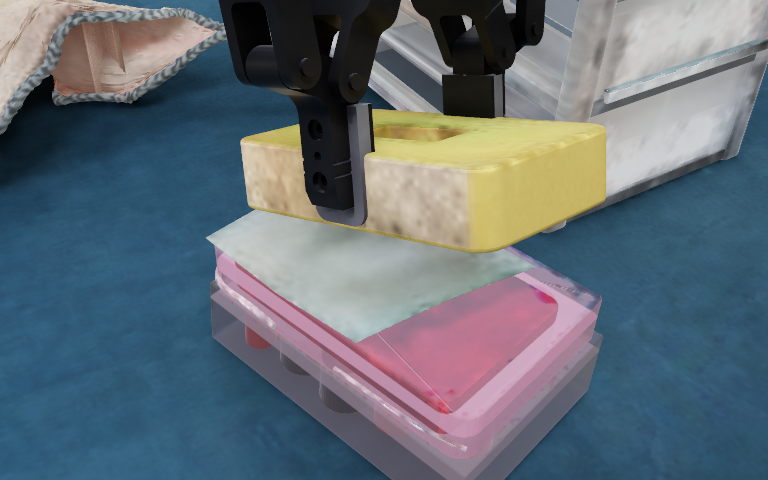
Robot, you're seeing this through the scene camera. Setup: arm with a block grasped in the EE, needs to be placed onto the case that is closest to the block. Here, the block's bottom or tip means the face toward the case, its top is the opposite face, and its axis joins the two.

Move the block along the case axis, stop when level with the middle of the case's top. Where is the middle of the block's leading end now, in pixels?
(413, 267)
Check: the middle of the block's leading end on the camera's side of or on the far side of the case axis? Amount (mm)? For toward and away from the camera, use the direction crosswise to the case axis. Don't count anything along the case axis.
Far side, 0.5 mm
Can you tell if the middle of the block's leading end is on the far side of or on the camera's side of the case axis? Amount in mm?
Far side, 0.5 mm
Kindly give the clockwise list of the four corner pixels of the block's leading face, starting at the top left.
(237, 207), (372, 167), (615, 199), (488, 258)
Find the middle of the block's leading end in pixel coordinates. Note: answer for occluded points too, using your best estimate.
(418, 203)
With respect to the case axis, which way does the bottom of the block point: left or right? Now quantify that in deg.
Right, 7°
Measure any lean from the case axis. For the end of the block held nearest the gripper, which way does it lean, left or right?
left
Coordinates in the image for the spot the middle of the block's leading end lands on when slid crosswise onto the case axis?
(400, 203)
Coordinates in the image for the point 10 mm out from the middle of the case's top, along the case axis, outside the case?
(398, 246)
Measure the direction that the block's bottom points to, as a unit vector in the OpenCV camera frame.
[0.07, 0.95, 0.29]
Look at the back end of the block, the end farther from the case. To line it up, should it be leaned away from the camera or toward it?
Toward it
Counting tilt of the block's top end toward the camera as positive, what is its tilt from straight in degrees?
-23°
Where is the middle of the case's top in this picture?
(397, 266)
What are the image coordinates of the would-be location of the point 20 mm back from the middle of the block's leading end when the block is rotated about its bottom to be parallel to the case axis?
(421, 155)
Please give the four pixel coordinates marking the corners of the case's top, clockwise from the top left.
(198, 239), (347, 152), (605, 295), (468, 428)
